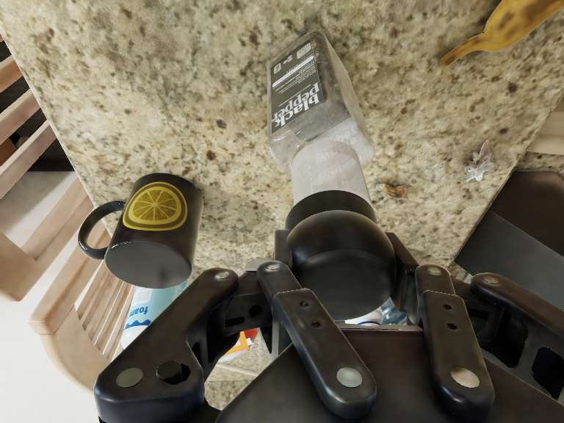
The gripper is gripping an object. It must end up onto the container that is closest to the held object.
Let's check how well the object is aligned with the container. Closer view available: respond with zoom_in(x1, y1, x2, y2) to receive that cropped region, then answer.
zoom_in(230, 150, 440, 360)
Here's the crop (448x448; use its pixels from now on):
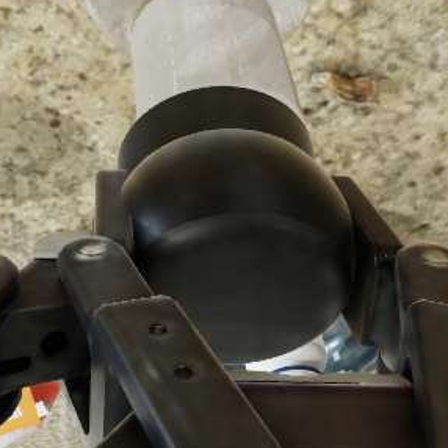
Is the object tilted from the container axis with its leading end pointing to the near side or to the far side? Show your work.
Leading end at (214, 164)
30 mm back along its center line: (228, 256)
If it were straight, that would be at (231, 269)
The difference has a component of 11.5 px to the near side
At about 2.51 px/mm, that's 11.5 / 2.51 = 4.6 mm
Its rear end leans asin(4.6 / 30) = 9° that way, so its leading end points to the far side
Answer: Far side
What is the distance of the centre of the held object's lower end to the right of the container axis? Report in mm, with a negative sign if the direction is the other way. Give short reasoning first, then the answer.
Leading end at (214, 164), container at (222, 144)
Gap along the axis ≈ 6.1 mm
Pushed straight on, it lands at (210, 146)
Its miss has a component of 11.2 px left
Scale that way ≈ 4.01 px/mm
Offset = 11.2 / 4.01 = 2.8 mm
Answer: -2.8
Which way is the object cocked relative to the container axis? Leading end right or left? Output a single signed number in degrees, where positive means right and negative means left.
0
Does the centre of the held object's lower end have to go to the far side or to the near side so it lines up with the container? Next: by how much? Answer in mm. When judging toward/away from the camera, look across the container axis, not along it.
Near side, 0.1 mm
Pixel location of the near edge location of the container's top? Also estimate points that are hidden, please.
(212, 84)
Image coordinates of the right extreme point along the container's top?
(307, 129)
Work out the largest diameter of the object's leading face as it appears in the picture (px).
195 px
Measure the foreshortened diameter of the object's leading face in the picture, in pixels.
146 px
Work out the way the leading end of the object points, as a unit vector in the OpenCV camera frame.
[0.00, -0.62, 0.78]
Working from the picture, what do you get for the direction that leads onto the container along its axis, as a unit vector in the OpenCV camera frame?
[-0.03, -0.73, 0.68]
